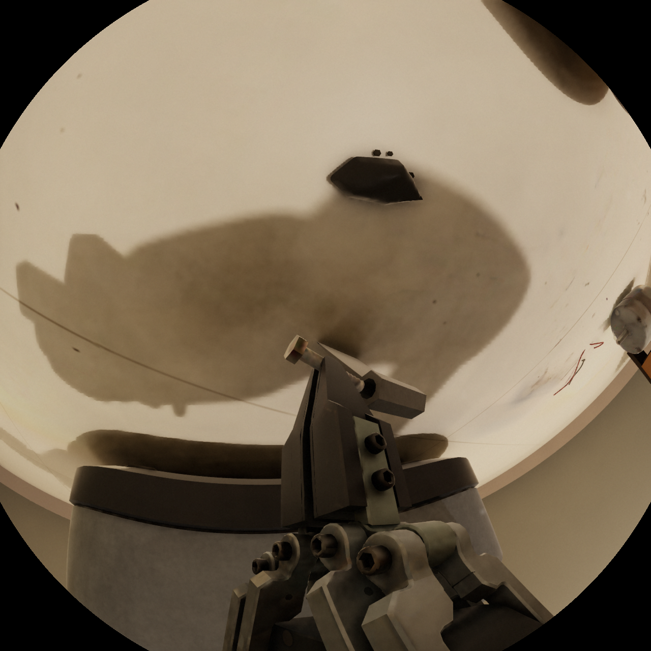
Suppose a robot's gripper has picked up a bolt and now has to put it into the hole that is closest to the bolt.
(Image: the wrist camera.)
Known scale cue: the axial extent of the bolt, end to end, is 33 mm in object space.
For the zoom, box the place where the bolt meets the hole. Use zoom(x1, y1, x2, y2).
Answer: zoom(280, 330, 390, 440)
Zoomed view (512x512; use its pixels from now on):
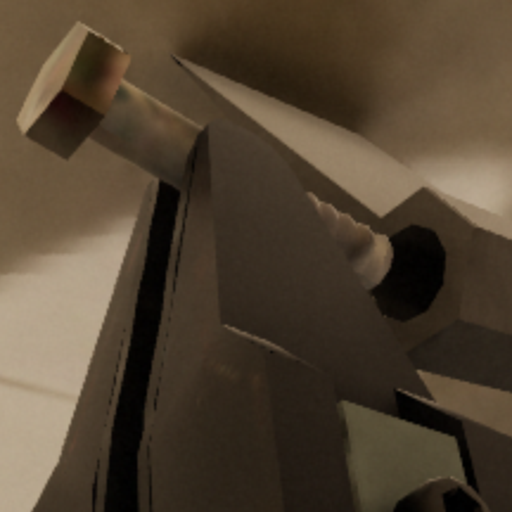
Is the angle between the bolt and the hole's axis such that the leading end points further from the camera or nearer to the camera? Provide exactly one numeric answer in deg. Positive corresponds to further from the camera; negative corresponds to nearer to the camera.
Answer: -12
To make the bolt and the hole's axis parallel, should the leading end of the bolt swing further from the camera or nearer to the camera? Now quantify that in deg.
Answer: 12° further
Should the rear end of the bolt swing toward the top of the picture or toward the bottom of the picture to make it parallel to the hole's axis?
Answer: Down
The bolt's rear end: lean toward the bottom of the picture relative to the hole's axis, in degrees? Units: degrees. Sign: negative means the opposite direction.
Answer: -10
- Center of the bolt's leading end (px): (375, 266)
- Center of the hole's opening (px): (408, 272)
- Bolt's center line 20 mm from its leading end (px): (190, 159)
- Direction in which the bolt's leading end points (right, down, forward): [0.81, 0.52, 0.27]
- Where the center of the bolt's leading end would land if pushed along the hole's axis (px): (406, 276)
